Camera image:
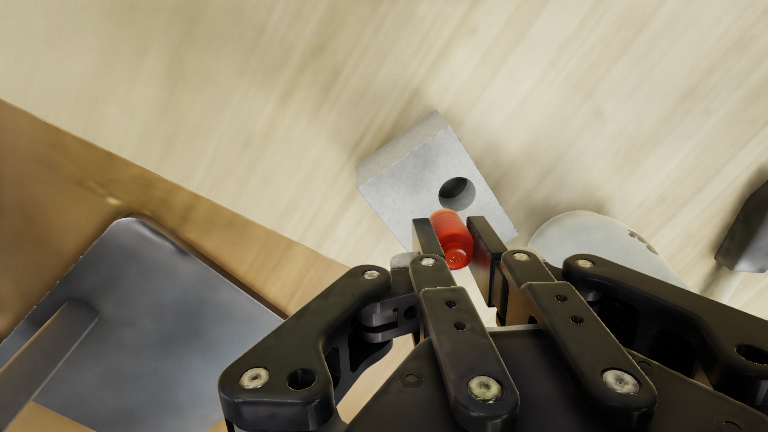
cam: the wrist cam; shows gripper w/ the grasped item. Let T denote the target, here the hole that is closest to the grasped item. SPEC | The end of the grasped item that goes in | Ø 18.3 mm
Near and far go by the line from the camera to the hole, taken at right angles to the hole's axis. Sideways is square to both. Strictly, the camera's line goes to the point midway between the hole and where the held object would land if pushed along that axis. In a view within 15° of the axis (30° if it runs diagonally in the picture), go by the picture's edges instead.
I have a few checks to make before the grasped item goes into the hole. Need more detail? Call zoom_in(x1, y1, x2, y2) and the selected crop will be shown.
zoom_in(350, 120, 500, 270)
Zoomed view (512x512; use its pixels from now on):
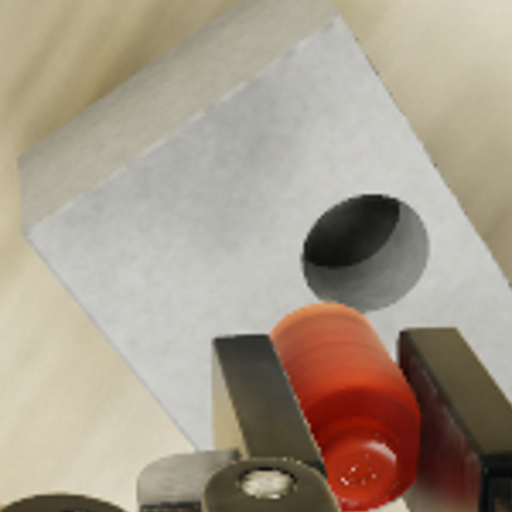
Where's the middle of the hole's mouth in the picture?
(365, 254)
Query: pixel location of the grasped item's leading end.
(320, 353)
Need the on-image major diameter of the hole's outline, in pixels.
132
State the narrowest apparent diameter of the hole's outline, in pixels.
114
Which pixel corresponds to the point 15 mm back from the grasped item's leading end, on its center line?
(339, 412)
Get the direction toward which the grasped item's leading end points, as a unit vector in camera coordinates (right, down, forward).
[-0.03, -0.47, 0.88]
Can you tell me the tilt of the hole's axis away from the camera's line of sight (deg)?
28
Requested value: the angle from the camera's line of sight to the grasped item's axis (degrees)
31
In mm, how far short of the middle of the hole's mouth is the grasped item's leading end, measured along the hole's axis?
23.8 mm
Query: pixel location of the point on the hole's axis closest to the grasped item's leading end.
(408, 326)
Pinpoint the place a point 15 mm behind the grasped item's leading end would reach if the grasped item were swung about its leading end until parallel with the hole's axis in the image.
(345, 409)
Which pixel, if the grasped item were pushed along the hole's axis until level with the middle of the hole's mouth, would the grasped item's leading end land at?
(287, 279)
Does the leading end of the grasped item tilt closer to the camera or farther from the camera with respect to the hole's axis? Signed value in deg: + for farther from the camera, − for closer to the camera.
0
